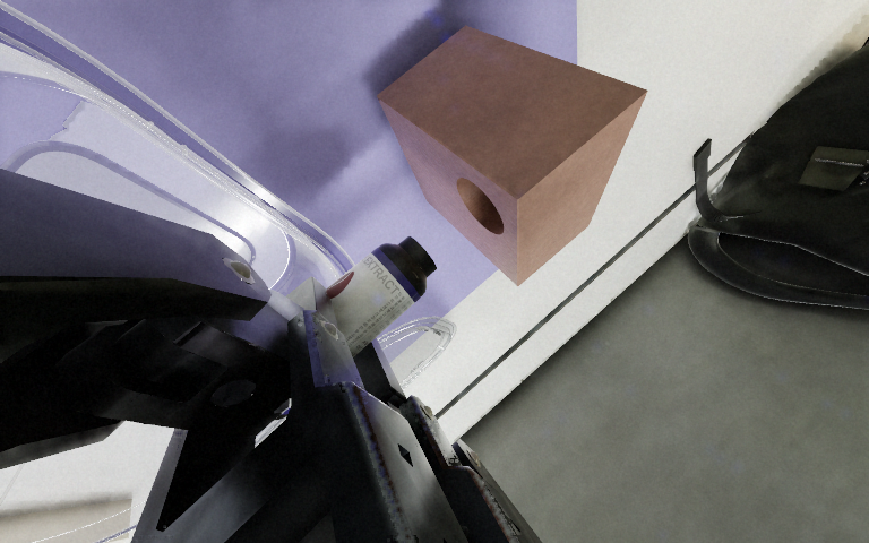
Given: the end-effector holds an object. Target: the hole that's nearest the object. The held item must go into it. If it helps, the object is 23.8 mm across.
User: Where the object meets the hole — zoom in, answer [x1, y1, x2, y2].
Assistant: [290, 140, 560, 410]
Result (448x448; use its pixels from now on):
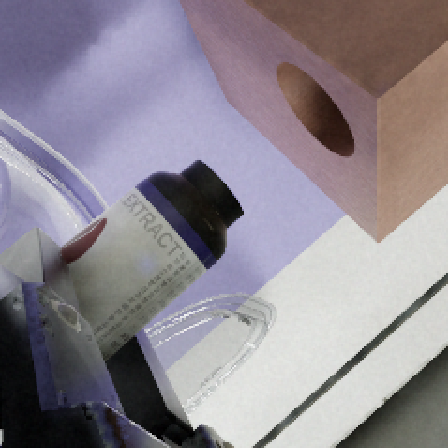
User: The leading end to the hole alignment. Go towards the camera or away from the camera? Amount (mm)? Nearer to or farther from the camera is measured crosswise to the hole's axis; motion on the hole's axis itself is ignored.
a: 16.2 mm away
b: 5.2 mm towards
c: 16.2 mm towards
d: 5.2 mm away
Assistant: d
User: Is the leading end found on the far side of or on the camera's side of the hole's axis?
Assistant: camera's side
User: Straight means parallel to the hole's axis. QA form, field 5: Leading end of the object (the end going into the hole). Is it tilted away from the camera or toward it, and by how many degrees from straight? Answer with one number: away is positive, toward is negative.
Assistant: 7°
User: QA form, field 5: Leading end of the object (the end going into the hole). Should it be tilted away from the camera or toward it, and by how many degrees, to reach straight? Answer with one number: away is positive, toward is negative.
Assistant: -7°
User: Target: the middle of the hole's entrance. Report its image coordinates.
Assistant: [314, 111]
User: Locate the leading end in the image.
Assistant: [219, 187]
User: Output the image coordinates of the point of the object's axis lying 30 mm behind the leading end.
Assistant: [113, 278]
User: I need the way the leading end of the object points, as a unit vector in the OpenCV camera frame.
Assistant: [0.74, -0.65, 0.17]
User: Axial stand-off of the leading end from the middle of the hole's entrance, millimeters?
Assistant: 29.1 mm
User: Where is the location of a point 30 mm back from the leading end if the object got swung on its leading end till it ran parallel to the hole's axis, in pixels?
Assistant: [114, 275]
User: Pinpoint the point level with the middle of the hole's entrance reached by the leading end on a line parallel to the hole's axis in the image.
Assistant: [318, 104]
